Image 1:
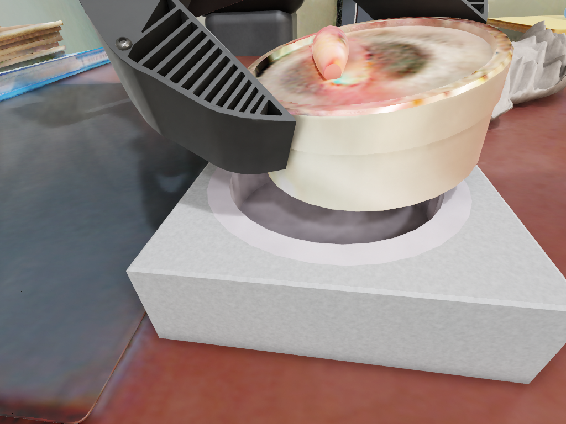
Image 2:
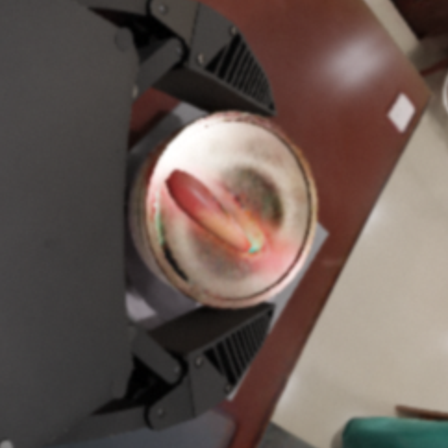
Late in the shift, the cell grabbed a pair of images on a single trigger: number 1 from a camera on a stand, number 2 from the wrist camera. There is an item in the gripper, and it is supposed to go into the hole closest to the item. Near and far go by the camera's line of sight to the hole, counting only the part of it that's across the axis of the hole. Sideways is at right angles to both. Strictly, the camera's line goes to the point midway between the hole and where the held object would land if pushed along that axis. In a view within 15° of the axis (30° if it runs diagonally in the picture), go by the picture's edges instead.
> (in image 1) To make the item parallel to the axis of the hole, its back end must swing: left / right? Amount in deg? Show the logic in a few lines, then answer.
Leading end at (363, 144)
30 mm back along its center line: (362, 62)
If it were straight, that would be at (373, 57)
The difference has a component of 11.1 px left
At about 3.2 px/mm, that's 11.1 / 3.2 = 3.5 mm
Its back end leans asin(3.5 / 30) = 7° that way, so its leading end points right
Answer: 7 degrees right
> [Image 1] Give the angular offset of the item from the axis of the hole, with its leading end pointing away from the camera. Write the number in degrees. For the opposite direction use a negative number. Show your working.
Leading end at (363, 144)
30 mm back along its center line: (362, 62)
If it were straight, that would be at (373, 57)
The difference has a component of 2.5 px toward the camera
At about 0.58 px/mm, that's 2.5 / 0.58 = 4.3 mm
Its back end leans asin(4.3 / 30) = 8° that way, so its leading end points away from the camera
Answer: +8
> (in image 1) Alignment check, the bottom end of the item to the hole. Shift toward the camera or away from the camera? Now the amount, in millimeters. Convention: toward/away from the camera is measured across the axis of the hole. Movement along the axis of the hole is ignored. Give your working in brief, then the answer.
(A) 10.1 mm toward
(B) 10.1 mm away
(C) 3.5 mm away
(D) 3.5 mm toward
Image 1: leading end at (363, 144), hole at (332, 175)
Image 2: leading end at (208, 209), hole at (202, 244)
Let g be the gap along the axis, d the offset away from image 1's camera, and s the offset to the right in image 1
s ≈ 10.6 mm
In image 1 it looks 12.4 mm out along the axis: 0.87 g + 0.49 d - 0.02 s = 12.4
In image 2 it looks -14.0 mm across the axis (down is positive): -0.87 d - 0.49 s = -14.0
Solving: g = 8.8 mm, d = 10.1 mm
Answer: A
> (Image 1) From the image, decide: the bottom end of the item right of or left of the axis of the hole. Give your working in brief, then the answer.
Leading end at (363, 144), hole at (332, 175)
Gap along the axis ≈ 8.9 mm
Pushed straight in, it lands at (360, 164)
Its miss has a component of 27.5 px right
Scale that way ≈ 2.6 px/mm
Offset = 27.5 / 2.6 = 10.6 mm
Answer: right
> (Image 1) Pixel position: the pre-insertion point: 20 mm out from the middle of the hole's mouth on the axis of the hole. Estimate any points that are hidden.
(334, 124)
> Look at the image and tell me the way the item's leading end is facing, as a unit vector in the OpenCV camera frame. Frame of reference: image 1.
[0.19, 0.72, 0.67]
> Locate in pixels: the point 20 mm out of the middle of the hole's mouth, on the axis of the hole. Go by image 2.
(218, 238)
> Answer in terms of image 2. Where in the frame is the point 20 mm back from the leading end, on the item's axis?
(227, 209)
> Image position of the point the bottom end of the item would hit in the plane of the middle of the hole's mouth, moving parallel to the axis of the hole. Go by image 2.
(201, 213)
